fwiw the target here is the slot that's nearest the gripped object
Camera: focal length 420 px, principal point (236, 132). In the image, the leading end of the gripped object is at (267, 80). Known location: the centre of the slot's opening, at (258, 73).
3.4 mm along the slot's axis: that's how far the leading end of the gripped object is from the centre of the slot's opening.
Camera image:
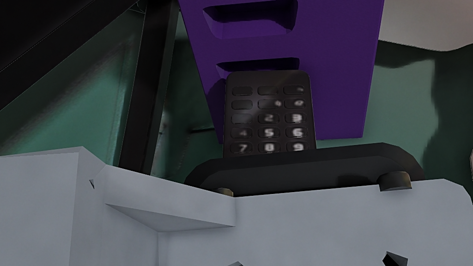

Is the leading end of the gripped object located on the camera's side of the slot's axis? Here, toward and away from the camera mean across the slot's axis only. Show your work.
Leading end at (267, 80), slot at (258, 73)
Gap along the axis ≈ 3.4 mm
Pushed straight in, it lands at (267, 75)
Its miss has a component of 2.4 px away from the camera
Scale that way ≈ 1.27 px/mm
Offset = 2.4 / 1.27 = 1.9 mm
Answer: No
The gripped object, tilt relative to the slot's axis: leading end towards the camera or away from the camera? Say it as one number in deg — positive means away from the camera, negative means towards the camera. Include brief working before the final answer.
If it were straight, the gripped object would be seen about 45° from end-on
It's seen about 50° from end-on
Its back end leans 50 - 45 = 5° away from the camera, so its leading end points towards the camera
Answer: -5
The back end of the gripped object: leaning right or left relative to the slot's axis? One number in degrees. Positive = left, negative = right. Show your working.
Leading end at (267, 80)
30 mm back along its center line: (268, 124)
If it were straight, that would be at (267, 121)
The difference has a component of 1.2 px right
At about 1.92 px/mm, that's 1.2 / 1.92 = 0.6 mm
Its back end leans asin(0.6 / 30) = 1° that way, so its leading end points left
Answer: -1
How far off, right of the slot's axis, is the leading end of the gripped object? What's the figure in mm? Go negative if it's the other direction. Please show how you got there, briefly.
Leading end at (267, 80), slot at (258, 73)
Gap along the axis ≈ 3.4 mm
Pushed straight in, it lands at (267, 75)
Its miss has a component of 8.9 px right
Scale that way ≈ 1.77 px/mm
Offset = 8.9 / 1.77 = 5.0 mm
Answer: 5.0
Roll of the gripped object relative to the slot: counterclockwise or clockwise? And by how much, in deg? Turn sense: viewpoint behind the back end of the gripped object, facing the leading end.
5 deg clockwise
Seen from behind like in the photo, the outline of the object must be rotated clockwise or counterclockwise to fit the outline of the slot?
counterclockwise
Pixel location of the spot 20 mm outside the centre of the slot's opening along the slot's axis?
(258, 99)
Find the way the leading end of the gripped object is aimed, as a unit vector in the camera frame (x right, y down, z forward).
[0.02, -0.84, 0.55]
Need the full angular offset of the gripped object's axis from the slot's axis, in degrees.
4
